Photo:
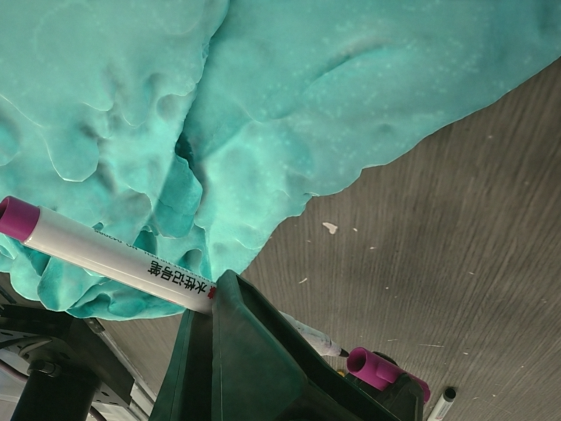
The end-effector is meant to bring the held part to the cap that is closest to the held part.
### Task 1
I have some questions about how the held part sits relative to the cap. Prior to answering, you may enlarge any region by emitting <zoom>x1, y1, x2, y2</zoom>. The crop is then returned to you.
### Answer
<zoom>280, 290, 380, 390</zoom>
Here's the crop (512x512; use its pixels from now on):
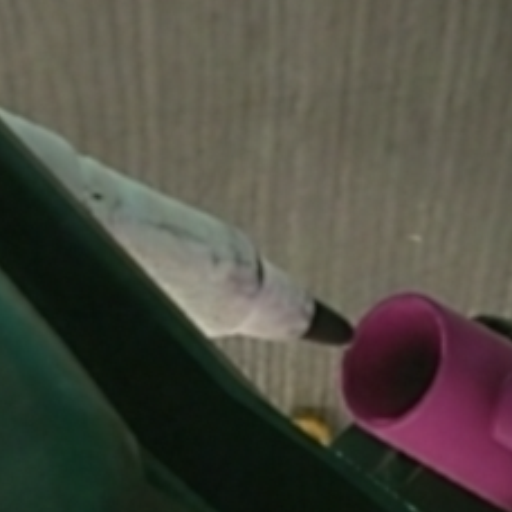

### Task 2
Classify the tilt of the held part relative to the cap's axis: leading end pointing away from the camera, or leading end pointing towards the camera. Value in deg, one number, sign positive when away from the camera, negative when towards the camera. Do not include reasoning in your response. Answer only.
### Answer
8

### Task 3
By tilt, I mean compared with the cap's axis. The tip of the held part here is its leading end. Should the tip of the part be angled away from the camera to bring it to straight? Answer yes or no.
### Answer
no

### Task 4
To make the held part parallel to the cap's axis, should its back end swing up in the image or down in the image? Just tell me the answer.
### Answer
up

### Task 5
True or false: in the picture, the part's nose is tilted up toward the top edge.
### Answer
True

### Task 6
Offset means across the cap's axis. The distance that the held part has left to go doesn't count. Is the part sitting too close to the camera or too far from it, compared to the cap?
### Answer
Too far

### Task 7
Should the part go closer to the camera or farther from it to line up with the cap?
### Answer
Closer
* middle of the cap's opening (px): (392, 359)
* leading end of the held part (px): (350, 337)
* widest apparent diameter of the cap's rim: 123 px
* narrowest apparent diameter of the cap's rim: 86 px
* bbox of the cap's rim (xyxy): [345, 301, 440, 417]
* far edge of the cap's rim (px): (355, 338)
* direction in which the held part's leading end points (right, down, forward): [0.67, 0.41, 0.62]
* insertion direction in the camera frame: [0.71, 0.50, 0.49]
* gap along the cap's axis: 1 mm
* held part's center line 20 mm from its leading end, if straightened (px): (168, 233)
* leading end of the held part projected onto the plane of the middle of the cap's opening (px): (362, 344)
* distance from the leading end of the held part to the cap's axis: 4 mm
